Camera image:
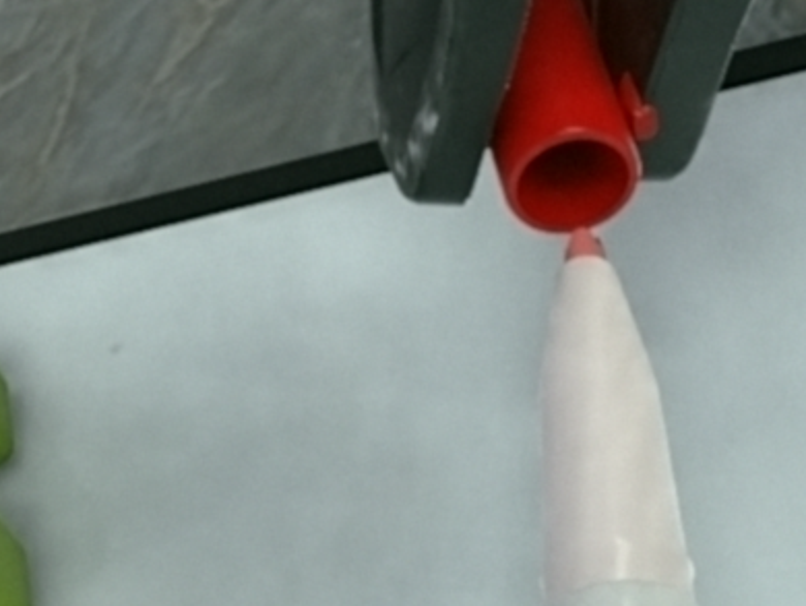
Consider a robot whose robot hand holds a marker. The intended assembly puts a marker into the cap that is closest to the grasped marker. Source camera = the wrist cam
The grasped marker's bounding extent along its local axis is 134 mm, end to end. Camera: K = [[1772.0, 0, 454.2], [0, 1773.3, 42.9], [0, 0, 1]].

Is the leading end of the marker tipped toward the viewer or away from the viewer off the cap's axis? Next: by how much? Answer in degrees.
toward, 1°
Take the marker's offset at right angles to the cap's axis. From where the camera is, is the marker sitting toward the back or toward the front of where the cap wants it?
back
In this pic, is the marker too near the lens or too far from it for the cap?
Too far
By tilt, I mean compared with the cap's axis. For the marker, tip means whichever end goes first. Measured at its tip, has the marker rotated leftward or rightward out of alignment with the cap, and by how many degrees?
Rightward, 9°
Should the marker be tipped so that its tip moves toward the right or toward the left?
Its tip should move toward the left.
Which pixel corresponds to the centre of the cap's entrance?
x=572, y=184
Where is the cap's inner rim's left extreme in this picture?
x=517, y=202
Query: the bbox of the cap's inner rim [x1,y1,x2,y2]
[515, 138, 630, 227]
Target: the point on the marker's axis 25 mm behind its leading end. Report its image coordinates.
x=611, y=517
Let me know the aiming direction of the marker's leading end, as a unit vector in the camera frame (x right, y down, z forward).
[-0.02, -0.64, 0.77]
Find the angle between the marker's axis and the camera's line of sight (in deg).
46°
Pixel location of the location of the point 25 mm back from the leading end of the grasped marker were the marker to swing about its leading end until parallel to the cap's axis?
x=670, y=500
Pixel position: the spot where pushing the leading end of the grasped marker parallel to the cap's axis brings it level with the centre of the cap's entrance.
x=572, y=202
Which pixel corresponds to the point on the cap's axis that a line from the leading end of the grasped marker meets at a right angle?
x=582, y=213
